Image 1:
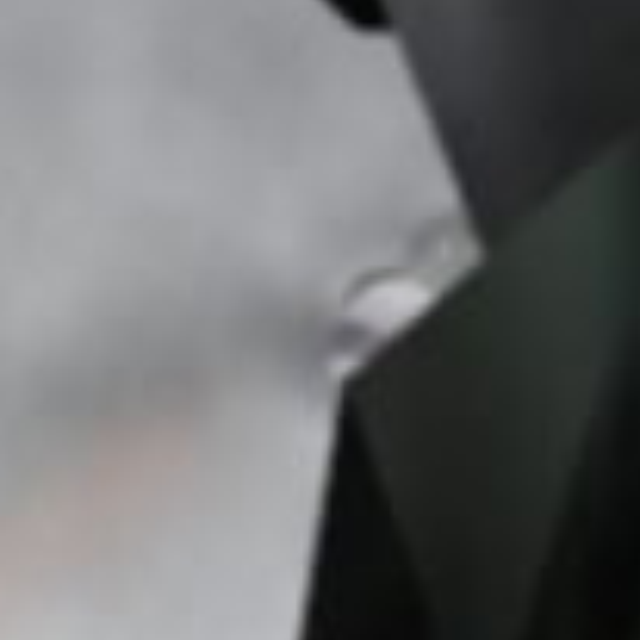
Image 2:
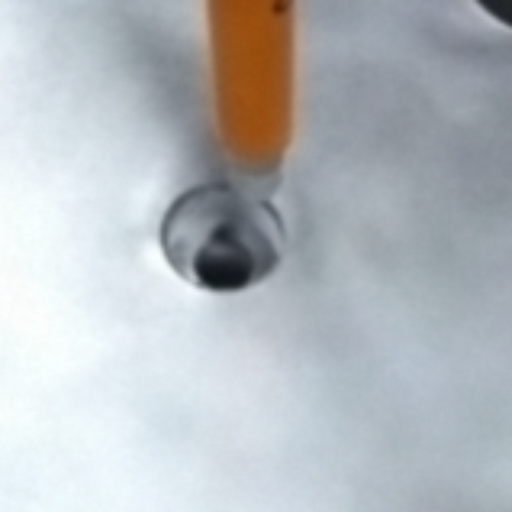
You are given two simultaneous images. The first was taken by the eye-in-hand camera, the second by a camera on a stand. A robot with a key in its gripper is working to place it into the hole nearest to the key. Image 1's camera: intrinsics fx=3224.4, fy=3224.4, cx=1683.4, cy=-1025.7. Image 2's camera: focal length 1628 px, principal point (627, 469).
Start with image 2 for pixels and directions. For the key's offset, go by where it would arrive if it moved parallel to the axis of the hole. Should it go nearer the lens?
Yes
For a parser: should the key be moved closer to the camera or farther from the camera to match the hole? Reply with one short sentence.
It should be moved closer to the camera.
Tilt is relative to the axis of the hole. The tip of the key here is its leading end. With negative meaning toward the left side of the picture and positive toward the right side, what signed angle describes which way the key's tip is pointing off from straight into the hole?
+2°
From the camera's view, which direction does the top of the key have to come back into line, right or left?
Right
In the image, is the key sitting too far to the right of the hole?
Yes
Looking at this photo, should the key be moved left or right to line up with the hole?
It should be moved left.
